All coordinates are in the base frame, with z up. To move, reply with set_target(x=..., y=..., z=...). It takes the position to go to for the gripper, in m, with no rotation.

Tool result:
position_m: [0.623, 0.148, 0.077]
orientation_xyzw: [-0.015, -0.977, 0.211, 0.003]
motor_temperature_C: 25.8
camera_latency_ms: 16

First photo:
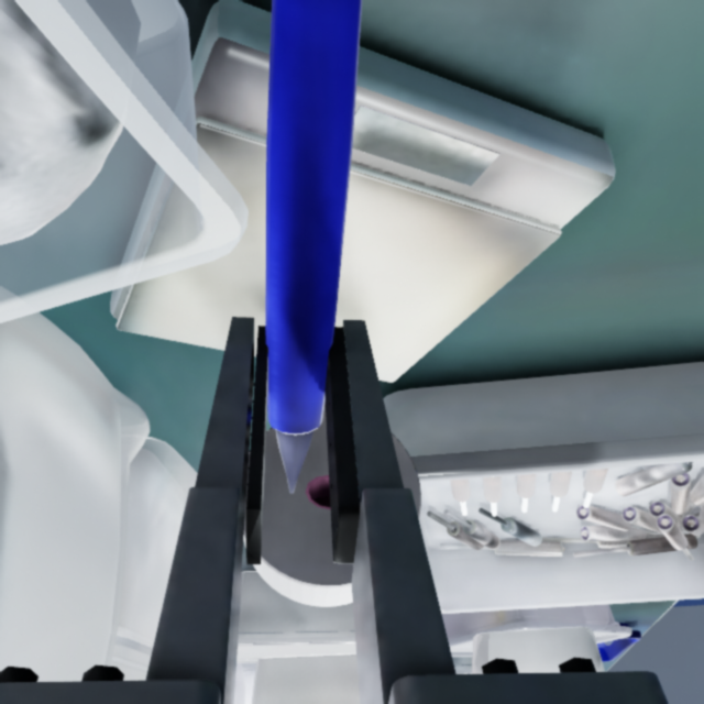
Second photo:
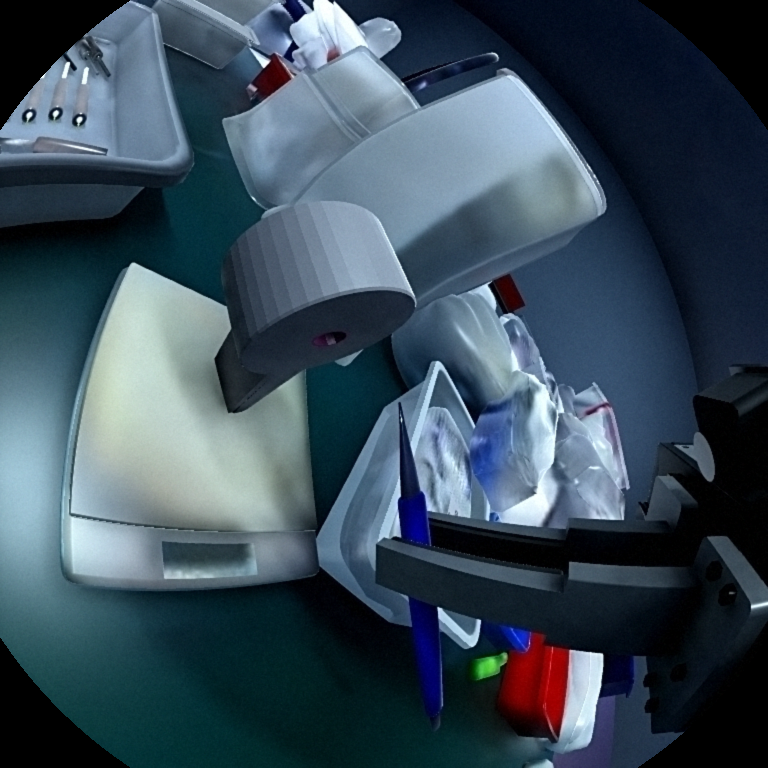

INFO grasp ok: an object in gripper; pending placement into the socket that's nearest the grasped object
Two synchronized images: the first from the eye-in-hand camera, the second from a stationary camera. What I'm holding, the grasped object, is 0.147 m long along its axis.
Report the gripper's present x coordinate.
0.623
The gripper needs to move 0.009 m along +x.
set_target(x=0.632, y=0.148, z=0.077)
